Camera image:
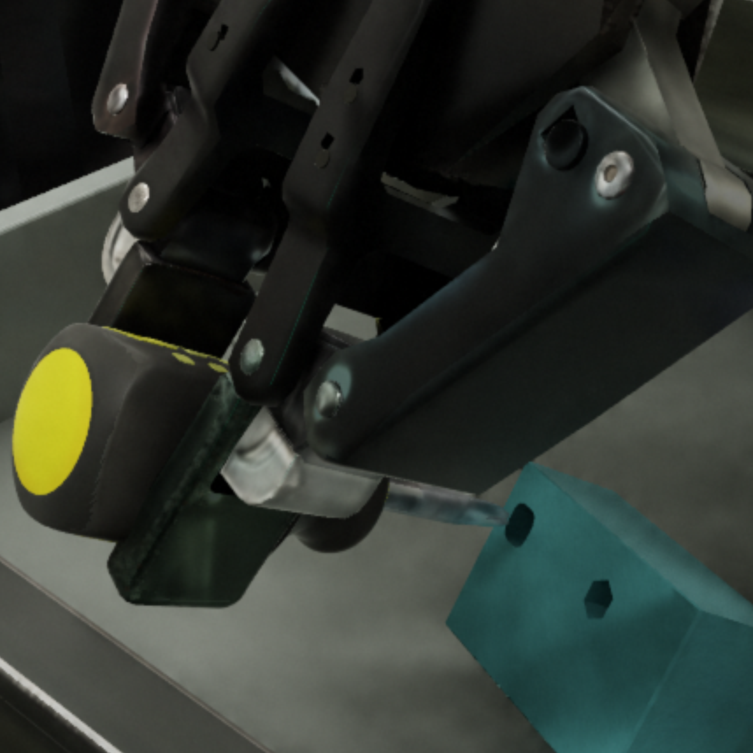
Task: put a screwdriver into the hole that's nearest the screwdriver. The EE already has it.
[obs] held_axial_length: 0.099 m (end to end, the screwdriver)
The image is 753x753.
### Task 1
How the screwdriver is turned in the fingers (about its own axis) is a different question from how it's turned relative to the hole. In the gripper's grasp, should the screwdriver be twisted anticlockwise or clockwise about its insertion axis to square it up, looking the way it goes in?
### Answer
Clockwise
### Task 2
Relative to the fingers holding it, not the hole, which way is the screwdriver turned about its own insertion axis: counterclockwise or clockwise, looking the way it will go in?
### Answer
Counterclockwise
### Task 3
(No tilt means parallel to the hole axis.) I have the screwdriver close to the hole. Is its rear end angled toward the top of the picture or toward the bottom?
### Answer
Bottom
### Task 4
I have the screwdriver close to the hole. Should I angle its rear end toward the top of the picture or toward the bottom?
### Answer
Top
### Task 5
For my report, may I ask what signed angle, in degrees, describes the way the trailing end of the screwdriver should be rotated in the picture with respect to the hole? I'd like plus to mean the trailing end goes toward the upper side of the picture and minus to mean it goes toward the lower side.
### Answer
+4°
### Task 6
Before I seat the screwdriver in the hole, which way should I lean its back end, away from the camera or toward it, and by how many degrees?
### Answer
Away from the camera, by 11 degrees.
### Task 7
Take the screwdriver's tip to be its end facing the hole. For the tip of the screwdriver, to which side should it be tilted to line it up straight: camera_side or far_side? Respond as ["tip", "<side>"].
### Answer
["tip", "camera_side"]
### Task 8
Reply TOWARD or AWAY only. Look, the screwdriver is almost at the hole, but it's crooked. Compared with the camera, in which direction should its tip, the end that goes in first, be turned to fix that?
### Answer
TOWARD
